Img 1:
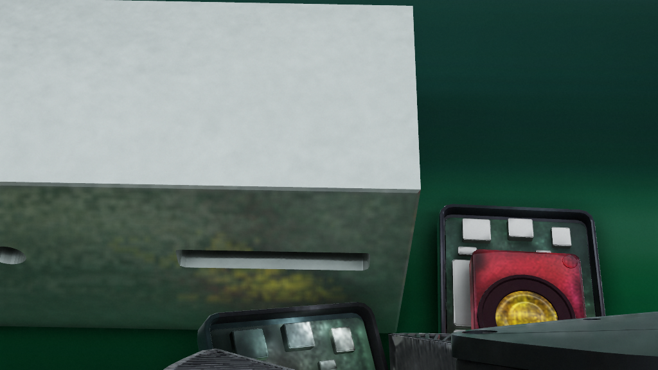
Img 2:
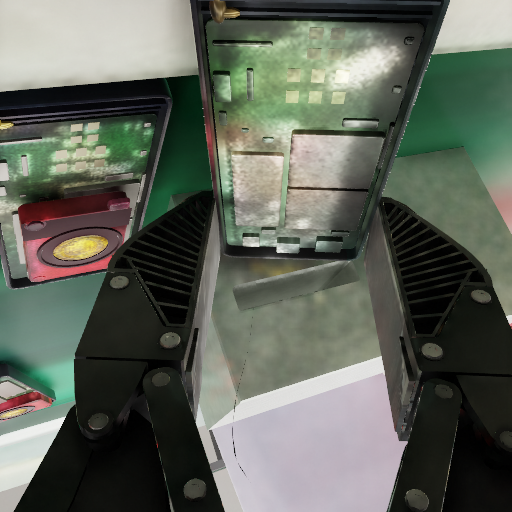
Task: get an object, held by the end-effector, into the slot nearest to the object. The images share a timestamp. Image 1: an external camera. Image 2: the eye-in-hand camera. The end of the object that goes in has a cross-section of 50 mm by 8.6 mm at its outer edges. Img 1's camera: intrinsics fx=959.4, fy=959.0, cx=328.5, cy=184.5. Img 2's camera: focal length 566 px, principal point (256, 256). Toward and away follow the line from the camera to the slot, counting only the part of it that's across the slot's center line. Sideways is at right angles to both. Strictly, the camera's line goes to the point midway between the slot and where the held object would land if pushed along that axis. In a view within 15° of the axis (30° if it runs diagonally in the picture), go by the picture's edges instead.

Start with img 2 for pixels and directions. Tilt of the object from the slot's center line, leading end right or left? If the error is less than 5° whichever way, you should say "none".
right

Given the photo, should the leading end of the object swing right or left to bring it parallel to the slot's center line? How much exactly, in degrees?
13.4° left

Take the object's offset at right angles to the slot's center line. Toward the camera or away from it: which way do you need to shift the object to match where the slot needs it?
Toward

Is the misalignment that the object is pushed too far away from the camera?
Yes

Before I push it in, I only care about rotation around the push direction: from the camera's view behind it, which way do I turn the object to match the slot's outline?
Counterclockwise

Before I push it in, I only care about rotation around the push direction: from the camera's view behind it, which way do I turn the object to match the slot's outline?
Counterclockwise
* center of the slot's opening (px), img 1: (273, 260)
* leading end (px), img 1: (284, 311)
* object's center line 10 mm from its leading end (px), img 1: (292, 346)
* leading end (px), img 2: (289, 249)
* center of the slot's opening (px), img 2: (298, 283)
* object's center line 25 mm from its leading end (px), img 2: (293, 213)
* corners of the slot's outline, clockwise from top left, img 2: (230, 286), (351, 257), (360, 280), (239, 311)
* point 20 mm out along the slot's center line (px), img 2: (316, 261)
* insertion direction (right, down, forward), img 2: [-0.26, 0.42, 0.87]
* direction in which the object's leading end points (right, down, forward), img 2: [0.01, 0.46, 0.89]
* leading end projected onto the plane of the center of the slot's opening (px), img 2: (281, 261)
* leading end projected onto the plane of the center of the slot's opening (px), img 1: (286, 277)

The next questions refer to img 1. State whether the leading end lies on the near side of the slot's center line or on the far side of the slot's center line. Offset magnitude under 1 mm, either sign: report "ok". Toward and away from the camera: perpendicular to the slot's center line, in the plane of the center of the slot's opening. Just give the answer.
far side
